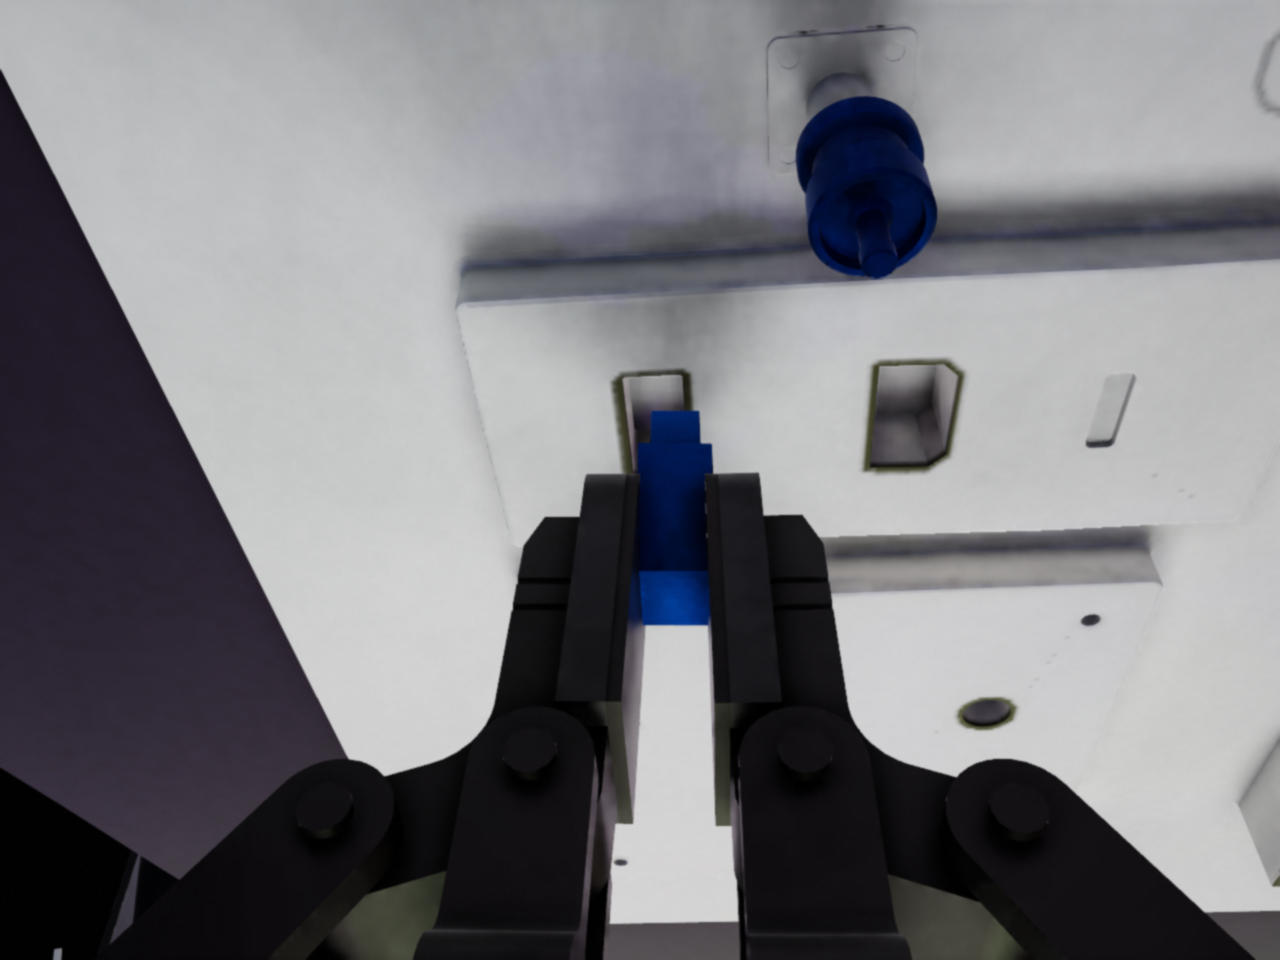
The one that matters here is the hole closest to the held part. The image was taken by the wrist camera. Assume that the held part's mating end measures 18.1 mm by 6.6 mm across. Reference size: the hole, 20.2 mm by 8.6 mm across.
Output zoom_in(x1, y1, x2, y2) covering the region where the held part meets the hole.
zoom_in(400, 120, 920, 640)
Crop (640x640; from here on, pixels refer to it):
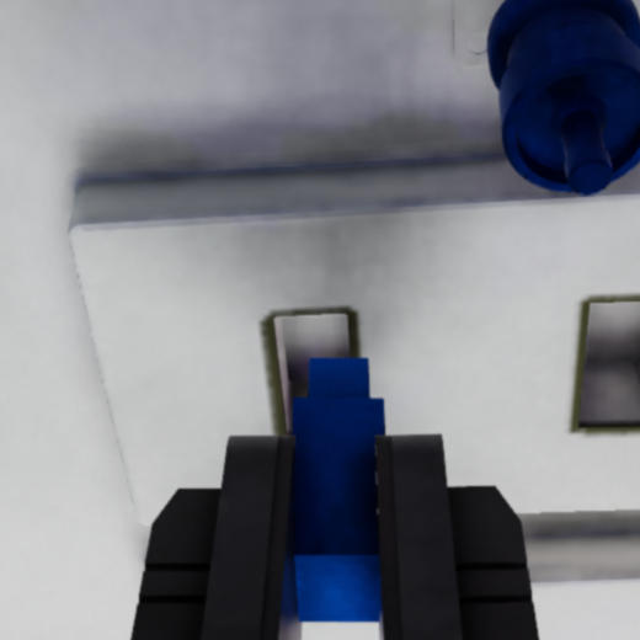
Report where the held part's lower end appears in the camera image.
(342, 420)
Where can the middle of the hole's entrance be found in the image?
(315, 380)
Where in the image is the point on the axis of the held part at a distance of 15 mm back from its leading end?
(342, 512)
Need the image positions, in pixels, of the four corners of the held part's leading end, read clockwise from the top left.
(309, 357), (368, 355), (372, 478), (317, 480)
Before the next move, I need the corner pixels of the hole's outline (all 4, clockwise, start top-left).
(272, 317), (347, 313), (356, 438), (287, 441)
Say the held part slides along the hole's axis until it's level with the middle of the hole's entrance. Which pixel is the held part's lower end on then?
(341, 362)
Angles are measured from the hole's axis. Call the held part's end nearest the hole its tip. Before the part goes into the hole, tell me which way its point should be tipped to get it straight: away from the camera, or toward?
Toward
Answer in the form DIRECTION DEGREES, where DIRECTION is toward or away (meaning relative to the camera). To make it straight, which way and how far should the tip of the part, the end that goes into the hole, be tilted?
toward 6
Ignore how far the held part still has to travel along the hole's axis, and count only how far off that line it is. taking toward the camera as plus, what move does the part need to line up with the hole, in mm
-3.0 mm
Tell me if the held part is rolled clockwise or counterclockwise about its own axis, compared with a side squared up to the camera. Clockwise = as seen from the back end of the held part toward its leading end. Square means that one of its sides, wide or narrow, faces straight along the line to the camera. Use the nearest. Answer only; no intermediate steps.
Counterclockwise
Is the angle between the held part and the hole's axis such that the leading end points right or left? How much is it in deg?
1° right
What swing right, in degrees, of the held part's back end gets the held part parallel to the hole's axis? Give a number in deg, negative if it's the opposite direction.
1
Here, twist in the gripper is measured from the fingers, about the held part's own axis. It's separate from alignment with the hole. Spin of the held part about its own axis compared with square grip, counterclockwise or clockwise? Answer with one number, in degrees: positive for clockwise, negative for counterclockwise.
-1
